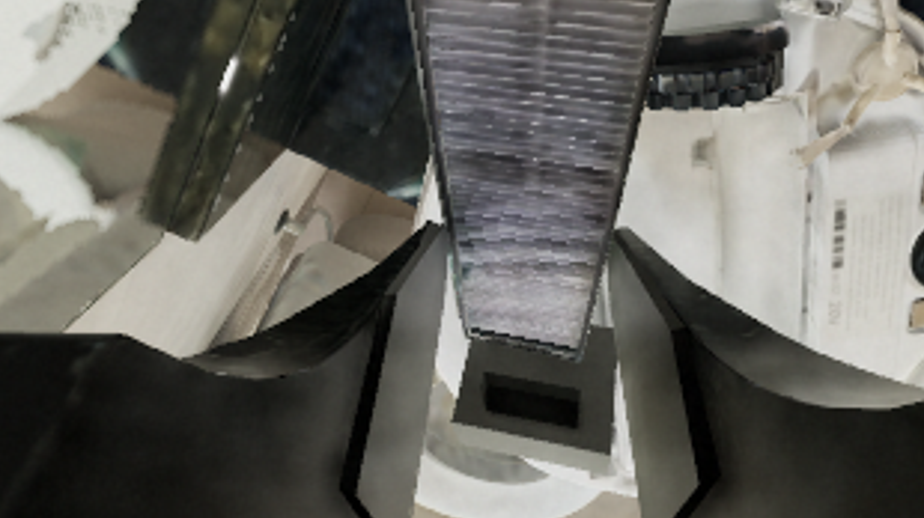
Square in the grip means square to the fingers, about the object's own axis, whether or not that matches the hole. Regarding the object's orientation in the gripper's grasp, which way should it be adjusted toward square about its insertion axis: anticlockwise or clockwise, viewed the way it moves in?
Anticlockwise

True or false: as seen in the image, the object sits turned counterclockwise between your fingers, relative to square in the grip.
False

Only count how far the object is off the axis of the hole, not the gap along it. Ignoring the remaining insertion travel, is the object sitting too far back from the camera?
No.

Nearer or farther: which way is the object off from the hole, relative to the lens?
Nearer

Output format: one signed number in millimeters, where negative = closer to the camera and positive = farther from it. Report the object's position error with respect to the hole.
-10.0

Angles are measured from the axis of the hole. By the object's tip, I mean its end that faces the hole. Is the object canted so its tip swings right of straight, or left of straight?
Left

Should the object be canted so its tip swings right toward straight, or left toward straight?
Right

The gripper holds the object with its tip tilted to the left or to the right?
The tip is tilted to the left.
